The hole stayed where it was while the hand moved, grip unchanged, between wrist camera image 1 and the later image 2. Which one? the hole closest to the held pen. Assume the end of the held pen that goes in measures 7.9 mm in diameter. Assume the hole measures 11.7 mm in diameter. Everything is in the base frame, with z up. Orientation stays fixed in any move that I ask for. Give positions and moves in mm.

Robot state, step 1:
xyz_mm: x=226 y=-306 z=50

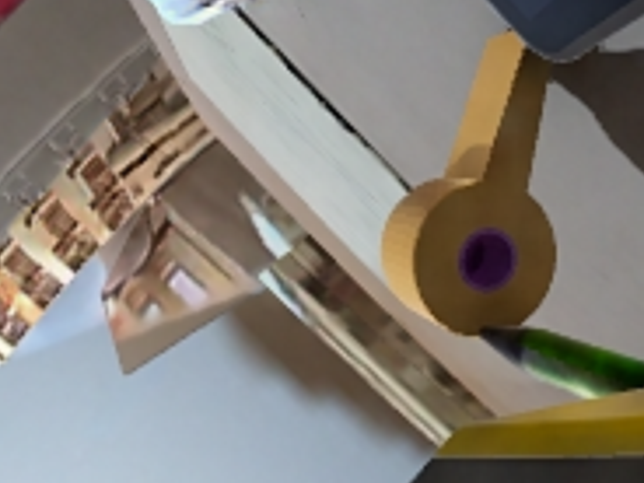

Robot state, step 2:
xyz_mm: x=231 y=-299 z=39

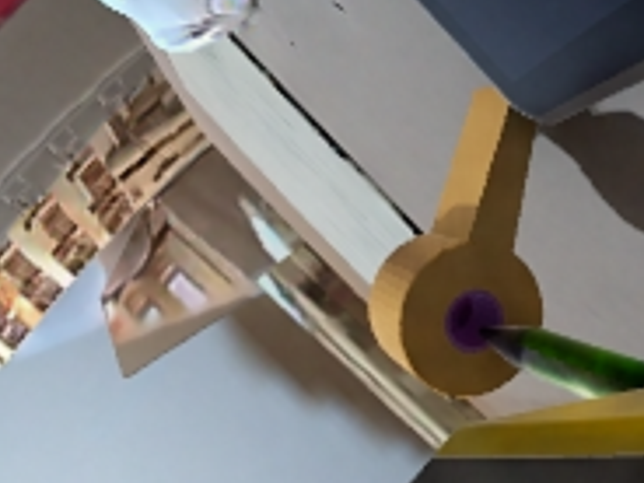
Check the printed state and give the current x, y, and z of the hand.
x=231 y=-299 z=39

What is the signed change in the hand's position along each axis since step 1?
x=5 y=7 z=-11
